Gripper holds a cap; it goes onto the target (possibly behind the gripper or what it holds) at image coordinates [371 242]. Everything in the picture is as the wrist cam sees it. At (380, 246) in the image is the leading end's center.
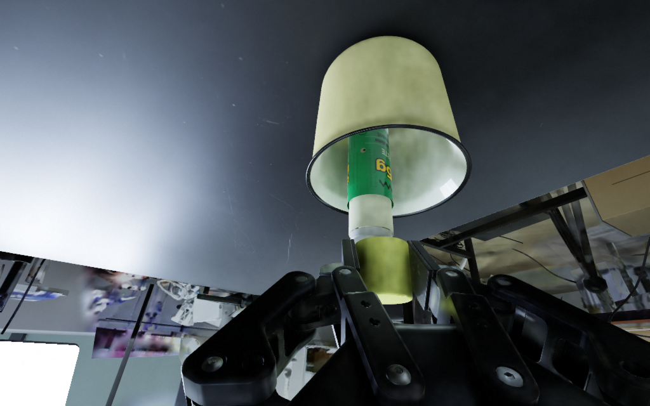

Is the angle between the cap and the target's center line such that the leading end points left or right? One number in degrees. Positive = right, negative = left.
0
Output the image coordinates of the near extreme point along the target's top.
(370, 234)
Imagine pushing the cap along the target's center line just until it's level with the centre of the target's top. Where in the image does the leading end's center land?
(380, 239)
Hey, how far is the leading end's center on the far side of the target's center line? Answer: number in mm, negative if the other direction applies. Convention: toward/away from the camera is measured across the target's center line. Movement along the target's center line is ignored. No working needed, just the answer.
-5.3
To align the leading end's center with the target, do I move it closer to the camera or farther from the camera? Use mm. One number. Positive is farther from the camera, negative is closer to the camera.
5.3
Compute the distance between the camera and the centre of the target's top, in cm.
17.7 cm
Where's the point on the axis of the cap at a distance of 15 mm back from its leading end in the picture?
(382, 272)
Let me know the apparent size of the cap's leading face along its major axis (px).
53
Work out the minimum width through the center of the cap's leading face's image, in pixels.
18
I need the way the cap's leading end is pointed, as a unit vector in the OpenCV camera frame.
[0.05, -0.88, 0.47]
